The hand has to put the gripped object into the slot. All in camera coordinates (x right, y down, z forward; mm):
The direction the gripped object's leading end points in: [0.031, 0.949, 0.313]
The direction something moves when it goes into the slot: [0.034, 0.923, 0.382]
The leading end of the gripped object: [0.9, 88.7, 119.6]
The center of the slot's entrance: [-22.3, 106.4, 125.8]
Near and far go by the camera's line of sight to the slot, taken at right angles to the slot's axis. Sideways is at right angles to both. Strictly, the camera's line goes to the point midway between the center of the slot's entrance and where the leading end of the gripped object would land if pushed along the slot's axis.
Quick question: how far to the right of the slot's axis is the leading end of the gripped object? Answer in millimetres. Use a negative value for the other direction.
24
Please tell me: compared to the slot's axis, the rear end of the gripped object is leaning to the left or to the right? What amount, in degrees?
1.0° right
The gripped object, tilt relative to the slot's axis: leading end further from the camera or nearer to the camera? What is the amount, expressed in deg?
4.1° nearer
